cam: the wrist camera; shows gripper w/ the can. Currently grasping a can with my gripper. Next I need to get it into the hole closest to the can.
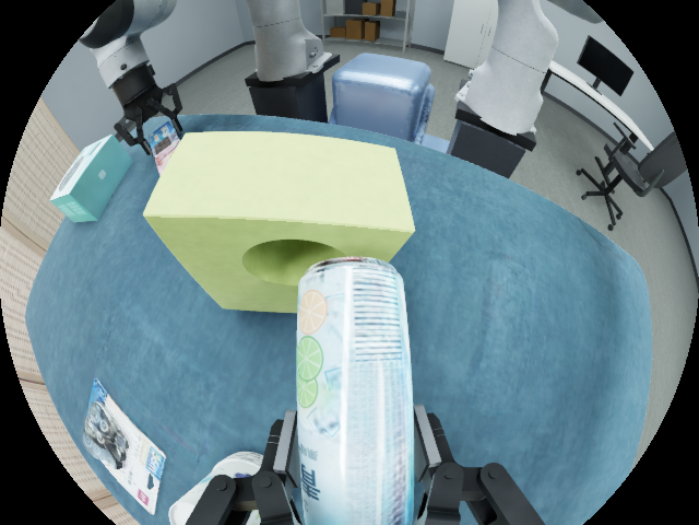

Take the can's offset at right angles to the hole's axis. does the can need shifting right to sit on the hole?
no
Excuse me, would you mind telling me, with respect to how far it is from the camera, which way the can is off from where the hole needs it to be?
Too far from the camera
